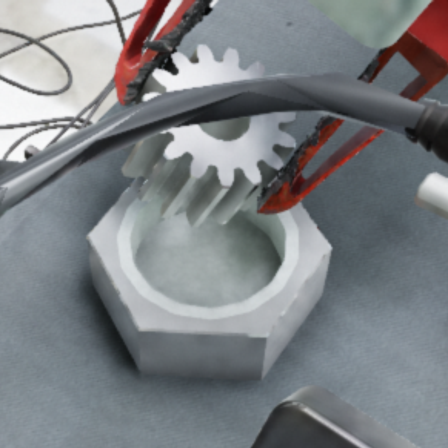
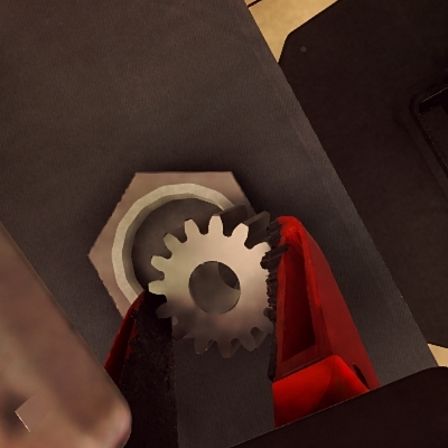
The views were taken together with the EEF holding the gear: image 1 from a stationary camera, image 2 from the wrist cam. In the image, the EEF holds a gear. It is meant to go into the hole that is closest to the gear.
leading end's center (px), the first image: [190, 158]
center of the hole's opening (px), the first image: [207, 240]
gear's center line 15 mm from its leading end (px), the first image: [208, 133]
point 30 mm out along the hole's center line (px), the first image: [210, 175]
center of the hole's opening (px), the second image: [183, 253]
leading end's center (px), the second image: [240, 267]
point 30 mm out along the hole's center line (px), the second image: [171, 253]
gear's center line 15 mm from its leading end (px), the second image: [225, 279]
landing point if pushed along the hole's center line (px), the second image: [240, 267]
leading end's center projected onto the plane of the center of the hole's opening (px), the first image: [190, 183]
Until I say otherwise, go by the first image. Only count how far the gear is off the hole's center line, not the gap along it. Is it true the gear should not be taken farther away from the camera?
Yes
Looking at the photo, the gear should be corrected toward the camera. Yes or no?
Yes
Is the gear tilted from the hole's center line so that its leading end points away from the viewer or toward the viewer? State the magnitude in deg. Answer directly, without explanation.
away, 9°
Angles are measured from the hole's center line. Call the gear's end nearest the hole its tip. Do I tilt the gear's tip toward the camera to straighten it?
Yes.
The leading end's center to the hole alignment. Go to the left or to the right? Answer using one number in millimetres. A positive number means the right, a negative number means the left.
5.2
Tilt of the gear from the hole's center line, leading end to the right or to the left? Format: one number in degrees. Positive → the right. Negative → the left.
-19
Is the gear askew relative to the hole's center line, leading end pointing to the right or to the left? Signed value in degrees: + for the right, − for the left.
-19
